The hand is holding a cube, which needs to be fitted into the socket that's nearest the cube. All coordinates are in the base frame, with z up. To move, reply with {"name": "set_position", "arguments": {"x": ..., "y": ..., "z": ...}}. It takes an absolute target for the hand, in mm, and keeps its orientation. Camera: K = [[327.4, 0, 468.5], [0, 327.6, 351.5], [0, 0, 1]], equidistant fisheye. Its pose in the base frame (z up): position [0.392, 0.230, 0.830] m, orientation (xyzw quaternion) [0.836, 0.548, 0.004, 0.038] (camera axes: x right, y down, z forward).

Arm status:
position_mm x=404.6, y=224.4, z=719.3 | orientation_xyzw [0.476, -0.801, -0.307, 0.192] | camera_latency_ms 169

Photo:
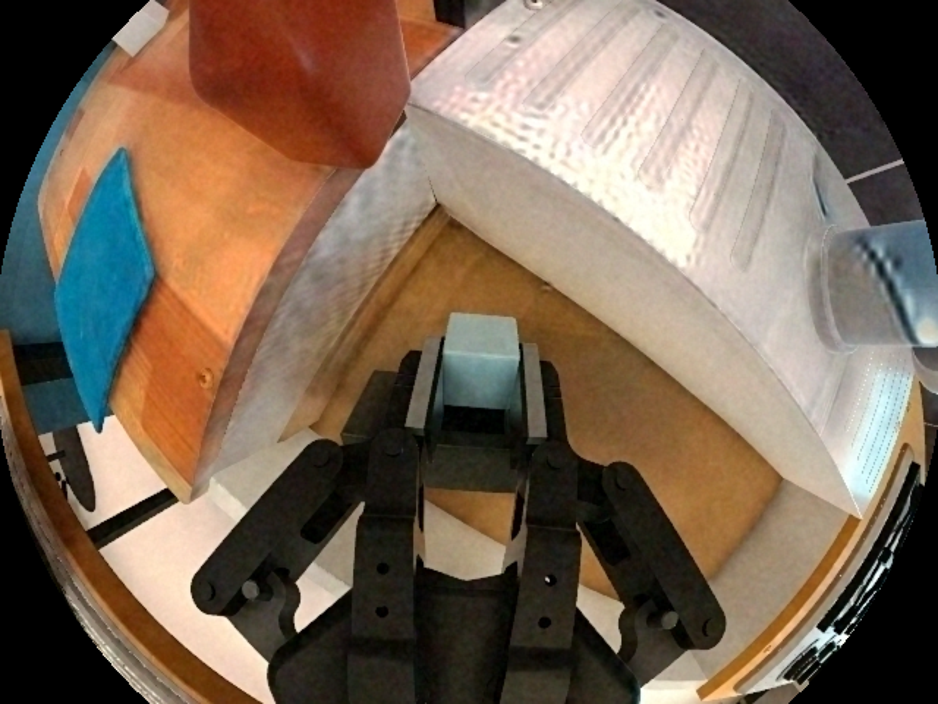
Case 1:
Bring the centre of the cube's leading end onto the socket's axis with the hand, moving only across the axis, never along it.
{"name": "set_position", "arguments": {"x": 406.1, "y": 222.9, "z": 723.4}}
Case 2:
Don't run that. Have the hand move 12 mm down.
{"name": "set_position", "arguments": {"x": 404.6, "y": 224.4, "z": 707.3}}
